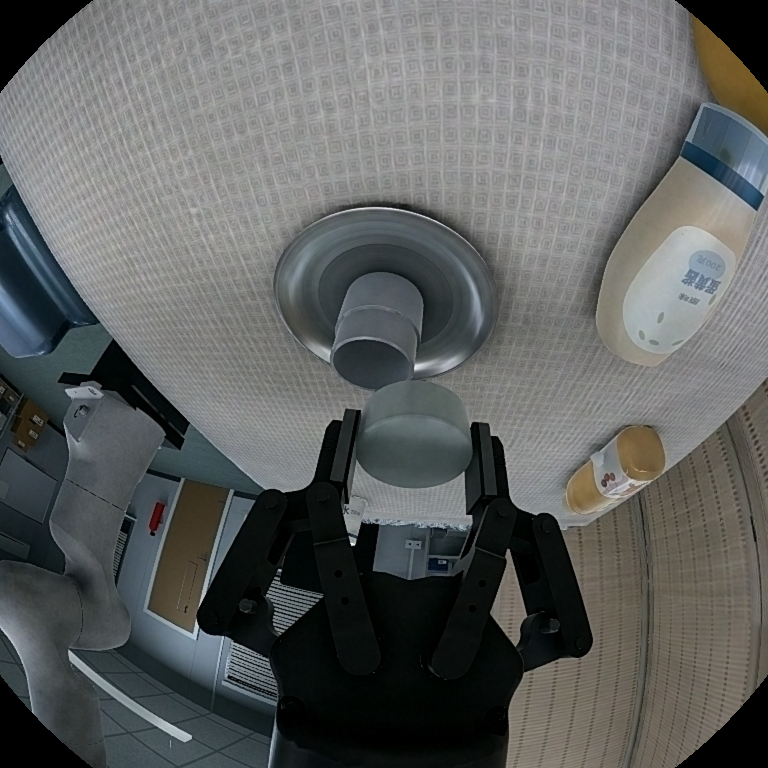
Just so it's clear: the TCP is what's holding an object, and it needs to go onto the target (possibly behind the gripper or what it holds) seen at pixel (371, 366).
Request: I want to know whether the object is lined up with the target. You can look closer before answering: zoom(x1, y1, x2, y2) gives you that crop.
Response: zoom(260, 240, 590, 570)
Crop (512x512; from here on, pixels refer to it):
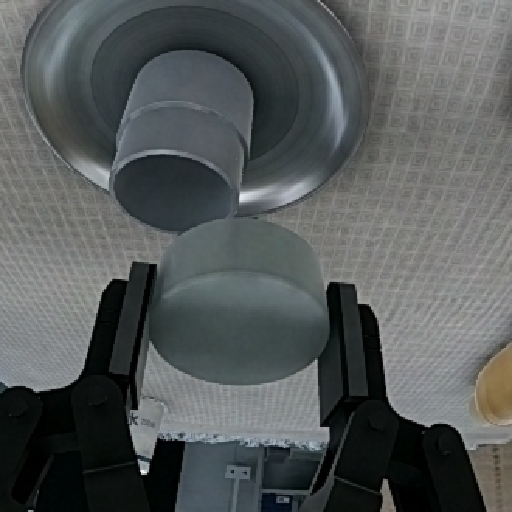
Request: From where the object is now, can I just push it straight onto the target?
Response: Not yet. Swing the object's back end 14° away from the camera, pivoting on its leading end. Shift the object 25.5 mm left and 1.6 mm towards the camera. Then slide it straight on.
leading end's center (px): [240, 281]
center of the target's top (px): [172, 196]
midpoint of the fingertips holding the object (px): [240, 300]
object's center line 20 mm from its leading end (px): [238, 332]
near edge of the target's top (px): [175, 150]
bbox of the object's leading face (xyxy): [157, 217, 322, 333]
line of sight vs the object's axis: 46°
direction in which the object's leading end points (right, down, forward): [0.09, -0.64, 0.76]
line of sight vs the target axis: 52°
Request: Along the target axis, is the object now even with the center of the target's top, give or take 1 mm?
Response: no
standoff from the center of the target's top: 28.1 mm
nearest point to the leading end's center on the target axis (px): [158, 267]
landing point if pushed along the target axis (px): [246, 210]
